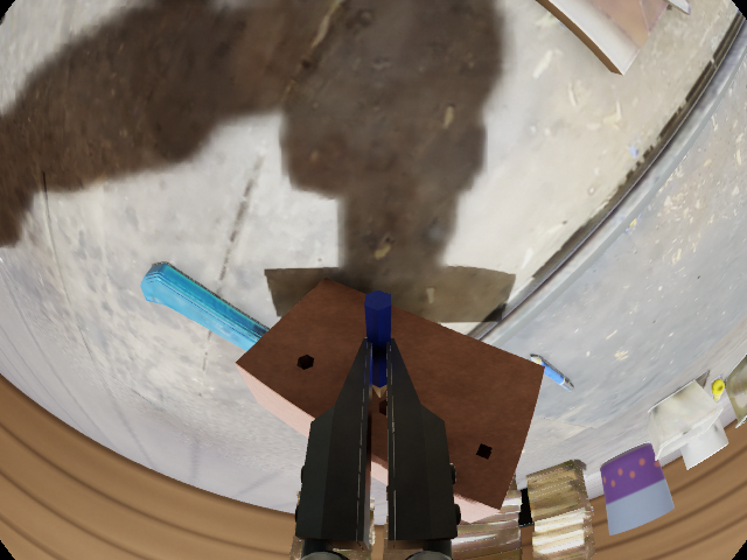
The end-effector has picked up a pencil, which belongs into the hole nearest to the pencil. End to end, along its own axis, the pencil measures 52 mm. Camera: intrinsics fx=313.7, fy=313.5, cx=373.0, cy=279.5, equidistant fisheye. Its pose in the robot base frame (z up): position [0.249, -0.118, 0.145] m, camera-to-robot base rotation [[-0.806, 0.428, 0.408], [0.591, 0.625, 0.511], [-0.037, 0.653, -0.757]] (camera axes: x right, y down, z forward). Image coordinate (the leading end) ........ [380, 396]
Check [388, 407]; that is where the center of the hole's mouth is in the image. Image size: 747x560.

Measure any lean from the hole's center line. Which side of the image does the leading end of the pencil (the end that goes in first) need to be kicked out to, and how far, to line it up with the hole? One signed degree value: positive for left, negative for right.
2°

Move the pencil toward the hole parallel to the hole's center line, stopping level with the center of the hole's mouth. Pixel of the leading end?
[379, 411]

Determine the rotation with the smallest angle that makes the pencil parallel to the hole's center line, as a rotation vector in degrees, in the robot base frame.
[-1, 1, -1]

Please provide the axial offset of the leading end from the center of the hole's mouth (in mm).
13.8

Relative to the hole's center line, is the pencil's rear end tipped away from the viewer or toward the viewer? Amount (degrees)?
1° away

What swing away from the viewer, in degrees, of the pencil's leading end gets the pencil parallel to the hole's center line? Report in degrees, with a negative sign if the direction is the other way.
+1

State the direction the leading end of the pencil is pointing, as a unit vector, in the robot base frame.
[0.57, 0.82, 0.02]

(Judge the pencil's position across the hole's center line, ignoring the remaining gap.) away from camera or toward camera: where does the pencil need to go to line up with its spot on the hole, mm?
away from camera, 2.2 mm

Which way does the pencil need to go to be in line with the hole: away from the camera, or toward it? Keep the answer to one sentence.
It needs to go away from the camera.

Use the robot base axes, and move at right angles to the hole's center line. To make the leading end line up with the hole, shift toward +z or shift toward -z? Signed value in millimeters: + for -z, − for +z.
+2.1

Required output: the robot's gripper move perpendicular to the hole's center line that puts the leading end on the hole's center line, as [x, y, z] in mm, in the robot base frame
[-2.8, 2.1, -2.1]
